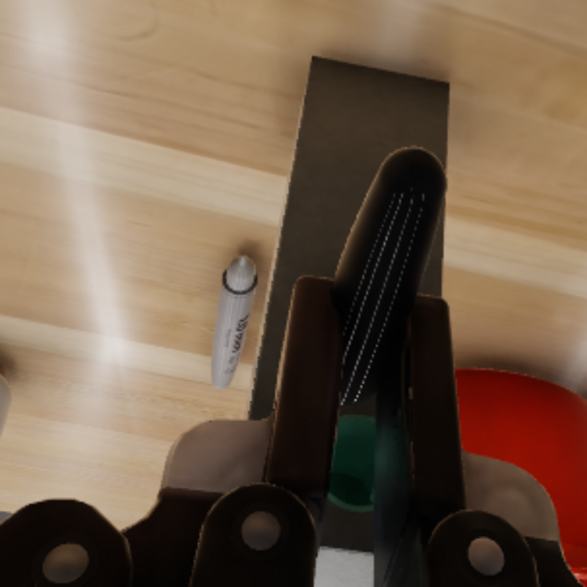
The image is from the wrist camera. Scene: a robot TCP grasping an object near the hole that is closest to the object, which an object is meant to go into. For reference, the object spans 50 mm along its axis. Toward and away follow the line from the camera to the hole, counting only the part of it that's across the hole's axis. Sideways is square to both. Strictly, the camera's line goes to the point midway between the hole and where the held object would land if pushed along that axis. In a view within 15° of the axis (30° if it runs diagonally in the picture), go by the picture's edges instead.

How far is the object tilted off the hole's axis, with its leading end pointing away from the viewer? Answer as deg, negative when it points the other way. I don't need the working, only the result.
-7

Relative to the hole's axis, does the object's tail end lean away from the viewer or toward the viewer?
Away

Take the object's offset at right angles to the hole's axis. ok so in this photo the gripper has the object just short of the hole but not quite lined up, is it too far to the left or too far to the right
too far to the left

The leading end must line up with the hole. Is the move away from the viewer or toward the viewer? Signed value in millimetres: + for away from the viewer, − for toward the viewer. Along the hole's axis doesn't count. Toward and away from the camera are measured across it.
-3

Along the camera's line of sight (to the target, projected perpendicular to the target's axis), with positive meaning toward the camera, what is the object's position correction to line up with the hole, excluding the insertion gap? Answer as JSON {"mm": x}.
{"mm": 3}

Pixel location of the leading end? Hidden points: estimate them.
[346, 372]

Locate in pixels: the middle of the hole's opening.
[361, 459]

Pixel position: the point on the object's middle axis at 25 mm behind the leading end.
[378, 280]

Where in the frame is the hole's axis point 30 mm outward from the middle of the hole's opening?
[398, 394]

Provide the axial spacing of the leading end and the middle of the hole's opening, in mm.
21

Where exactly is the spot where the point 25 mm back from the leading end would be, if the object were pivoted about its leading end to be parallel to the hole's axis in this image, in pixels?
[377, 300]

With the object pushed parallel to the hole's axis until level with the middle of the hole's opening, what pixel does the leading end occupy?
[326, 420]
